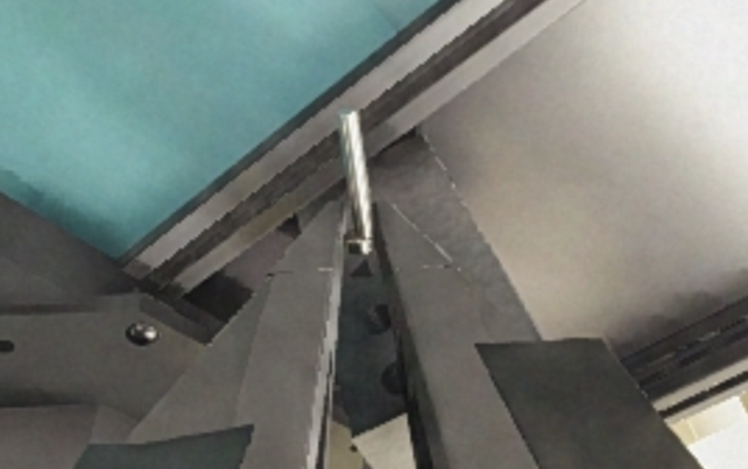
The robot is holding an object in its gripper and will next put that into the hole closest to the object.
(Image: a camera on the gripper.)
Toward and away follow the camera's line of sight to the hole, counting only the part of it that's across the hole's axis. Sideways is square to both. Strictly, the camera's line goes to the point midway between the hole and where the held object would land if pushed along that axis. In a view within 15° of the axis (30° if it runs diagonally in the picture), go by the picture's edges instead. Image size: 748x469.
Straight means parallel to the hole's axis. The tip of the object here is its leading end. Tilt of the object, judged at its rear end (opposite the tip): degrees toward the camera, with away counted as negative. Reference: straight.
-15.3°
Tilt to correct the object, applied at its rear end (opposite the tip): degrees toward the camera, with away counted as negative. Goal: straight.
15.3°
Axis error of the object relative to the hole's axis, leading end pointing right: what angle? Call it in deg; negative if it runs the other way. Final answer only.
-19.0
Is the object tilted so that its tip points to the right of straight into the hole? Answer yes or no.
no
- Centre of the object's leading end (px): (361, 247)
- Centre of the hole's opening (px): (378, 319)
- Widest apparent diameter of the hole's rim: 35 px
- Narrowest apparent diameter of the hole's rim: 27 px
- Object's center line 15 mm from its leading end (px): (350, 176)
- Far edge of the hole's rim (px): (372, 307)
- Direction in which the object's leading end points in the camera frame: [0.14, 0.96, 0.25]
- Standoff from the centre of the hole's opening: 22 mm
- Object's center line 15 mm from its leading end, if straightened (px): (332, 195)
